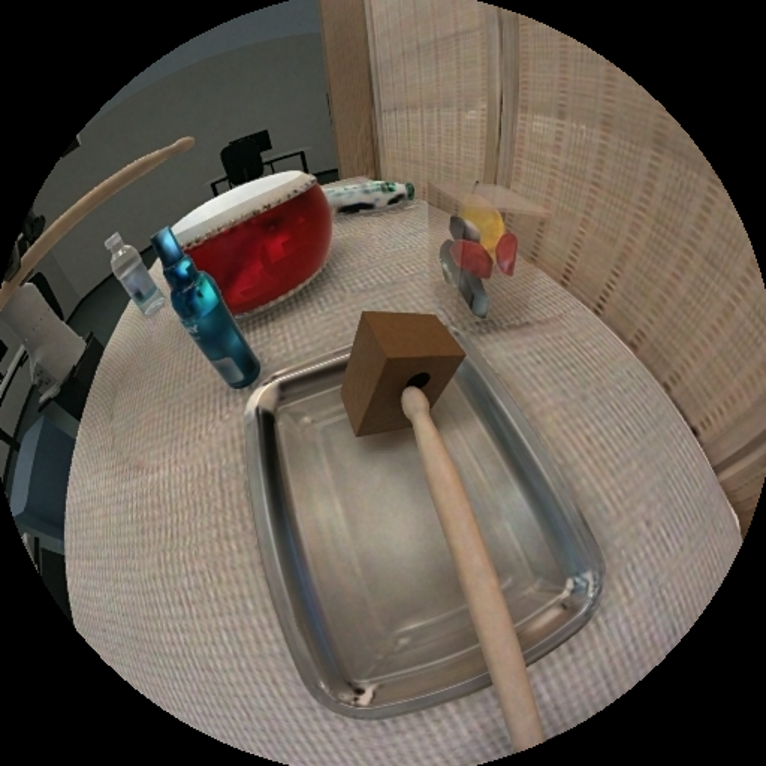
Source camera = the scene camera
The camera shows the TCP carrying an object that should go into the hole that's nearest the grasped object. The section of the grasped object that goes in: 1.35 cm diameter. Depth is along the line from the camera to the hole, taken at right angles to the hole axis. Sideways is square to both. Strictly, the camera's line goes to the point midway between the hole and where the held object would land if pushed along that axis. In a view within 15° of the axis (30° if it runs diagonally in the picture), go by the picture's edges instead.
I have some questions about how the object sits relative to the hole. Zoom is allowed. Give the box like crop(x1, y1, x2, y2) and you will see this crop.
crop(360, 350, 510, 500)
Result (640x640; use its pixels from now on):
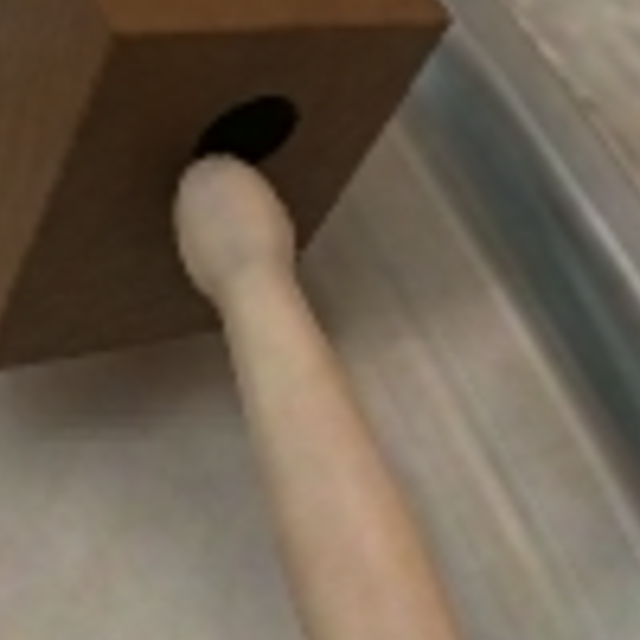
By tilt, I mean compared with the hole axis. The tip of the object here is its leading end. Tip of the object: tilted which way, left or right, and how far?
6° to the right
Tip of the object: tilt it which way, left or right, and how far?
6° to the left
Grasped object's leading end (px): [207, 165]
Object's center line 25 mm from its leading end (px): [274, 340]
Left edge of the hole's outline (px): [196, 164]
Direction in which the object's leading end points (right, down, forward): [-0.26, -0.79, 0.56]
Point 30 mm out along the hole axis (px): [357, 331]
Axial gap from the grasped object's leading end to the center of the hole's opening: 2 mm
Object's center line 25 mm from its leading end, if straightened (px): [295, 330]
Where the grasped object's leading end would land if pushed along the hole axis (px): [201, 155]
